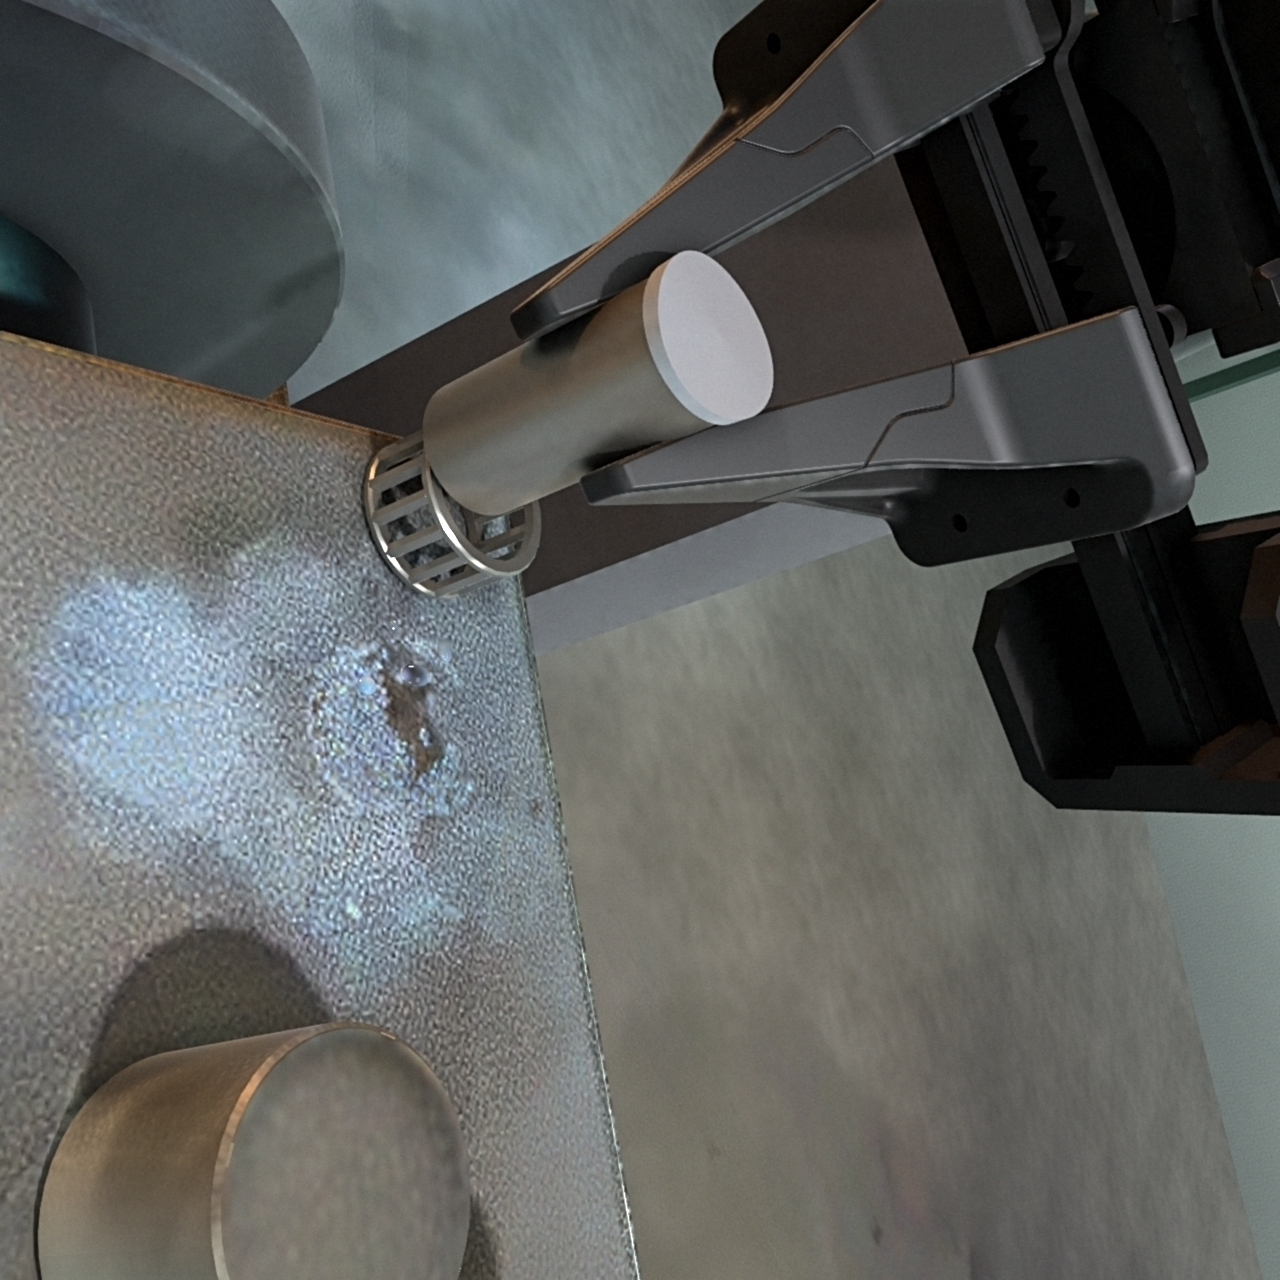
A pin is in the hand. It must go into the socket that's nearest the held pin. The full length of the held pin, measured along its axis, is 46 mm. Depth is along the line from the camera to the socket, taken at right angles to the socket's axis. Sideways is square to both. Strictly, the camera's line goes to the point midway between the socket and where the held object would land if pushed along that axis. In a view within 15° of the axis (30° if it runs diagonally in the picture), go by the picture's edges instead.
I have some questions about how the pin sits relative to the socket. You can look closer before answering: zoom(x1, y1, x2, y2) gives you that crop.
zoom(310, 90, 890, 670)
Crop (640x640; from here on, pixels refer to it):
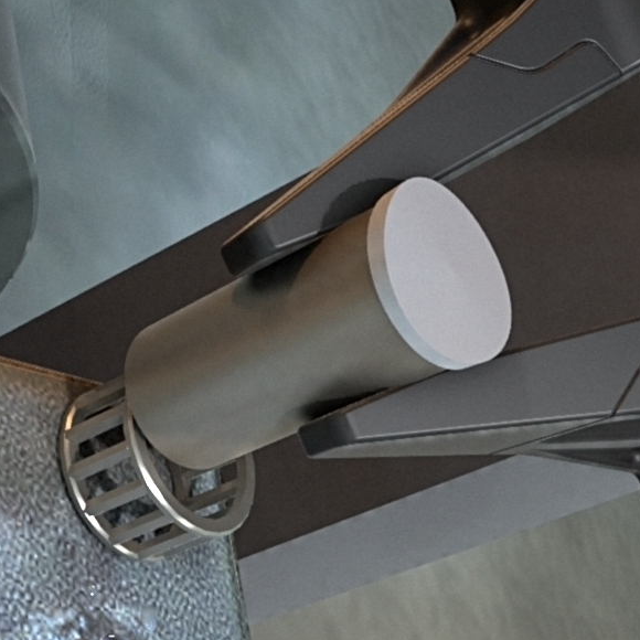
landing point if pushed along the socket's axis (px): x=170, y=402

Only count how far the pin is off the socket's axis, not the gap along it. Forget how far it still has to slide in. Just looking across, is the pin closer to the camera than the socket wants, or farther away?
closer

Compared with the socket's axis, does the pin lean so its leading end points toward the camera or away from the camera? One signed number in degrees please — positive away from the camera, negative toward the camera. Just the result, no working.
8

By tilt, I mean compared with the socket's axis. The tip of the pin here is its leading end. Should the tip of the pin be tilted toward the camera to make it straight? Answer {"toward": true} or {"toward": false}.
{"toward": true}
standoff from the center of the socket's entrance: 2 mm
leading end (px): x=181, y=397
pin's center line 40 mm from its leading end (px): x=411, y=288
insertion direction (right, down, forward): [-0.80, 0.27, 0.53]
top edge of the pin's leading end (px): x=149, y=326
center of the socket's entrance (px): x=195, y=445
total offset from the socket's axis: 7 mm
